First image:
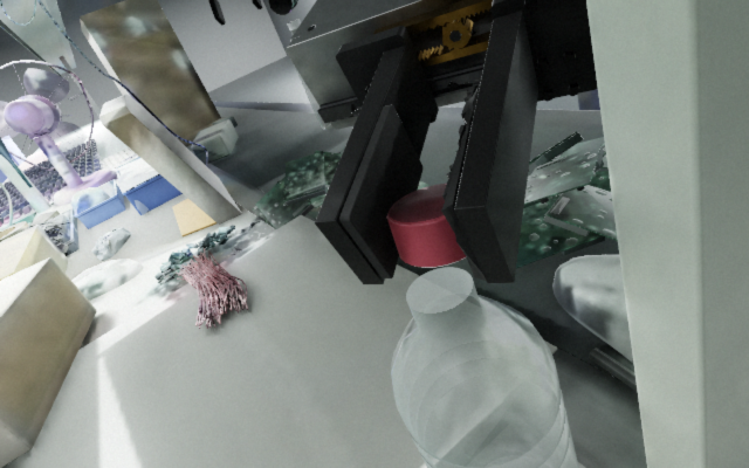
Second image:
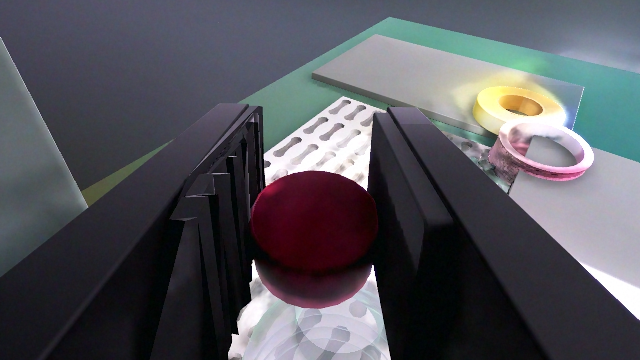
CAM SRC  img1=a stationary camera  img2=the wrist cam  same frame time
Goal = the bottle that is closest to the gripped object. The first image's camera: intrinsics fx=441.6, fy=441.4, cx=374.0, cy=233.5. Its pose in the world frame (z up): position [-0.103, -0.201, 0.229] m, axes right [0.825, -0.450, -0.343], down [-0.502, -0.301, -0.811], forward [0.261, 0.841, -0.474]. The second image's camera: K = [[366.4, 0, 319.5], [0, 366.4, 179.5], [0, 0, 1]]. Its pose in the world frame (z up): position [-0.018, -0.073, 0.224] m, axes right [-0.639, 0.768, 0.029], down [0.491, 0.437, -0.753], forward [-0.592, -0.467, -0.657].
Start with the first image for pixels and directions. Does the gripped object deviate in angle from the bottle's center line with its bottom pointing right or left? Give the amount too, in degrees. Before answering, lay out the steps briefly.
Bottom at (442, 244)
10 mm back along its center line: (433, 214)
If it were straight, that would be at (432, 215)
The difference has a component of 1.6 px right
At about 3.64 px/mm, that's 1.6 / 3.64 = 0.4 mm
Its rear end leans asin(0.4 / 10) = 2° that way, so its bottom points left
=> 2° left
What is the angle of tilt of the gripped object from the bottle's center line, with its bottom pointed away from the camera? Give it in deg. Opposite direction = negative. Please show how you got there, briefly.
Bottom at (442, 244)
10 mm back along its center line: (433, 214)
If it were straight, that would be at (432, 215)
The difference has a component of 1.3 px away from the camera
At about 1.73 px/mm, that's 1.3 / 1.73 = 0.8 mm
Its rear end leans asin(0.8 / 10) = 5° that way, so its bottom points toward the camera
=> -5
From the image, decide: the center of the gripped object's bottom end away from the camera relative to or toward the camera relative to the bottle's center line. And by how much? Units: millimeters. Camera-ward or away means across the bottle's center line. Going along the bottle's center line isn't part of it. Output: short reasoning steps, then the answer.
The first image: bottom at (442, 244), bottle at (439, 288)
The second image: bottom at (314, 254), bottle at (340, 307)
Let g be the gap along the axis, d the offset away from the first image's camera, and s the offset to the right in the first image
s ≈ 5.3 mm
In the first image it looks 11.5 mm out along the axis: 0.79 g + 0.61 d - 0.01 s = 11.5
In the second image it looks 9.9 mm out along the axis: 0.5 g - 0.71 d - 0.49 s = 9.9
Solving: g = 18.3 mm, d = -4.7 mm
=> 4.7 mm toward
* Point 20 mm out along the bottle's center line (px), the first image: (420, 238)
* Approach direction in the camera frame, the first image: [0.34, 0.81, 0.47]
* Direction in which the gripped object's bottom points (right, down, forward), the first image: [0.31, 0.86, 0.41]
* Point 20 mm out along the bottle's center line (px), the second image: (346, 257)
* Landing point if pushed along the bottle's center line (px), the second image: (312, 299)
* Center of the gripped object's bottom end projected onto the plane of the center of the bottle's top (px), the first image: (458, 292)
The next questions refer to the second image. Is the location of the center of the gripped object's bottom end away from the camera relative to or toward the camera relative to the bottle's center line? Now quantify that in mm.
1.4 mm away
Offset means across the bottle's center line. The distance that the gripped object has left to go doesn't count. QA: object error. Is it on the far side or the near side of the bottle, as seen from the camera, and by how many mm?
Far side, 1.4 mm
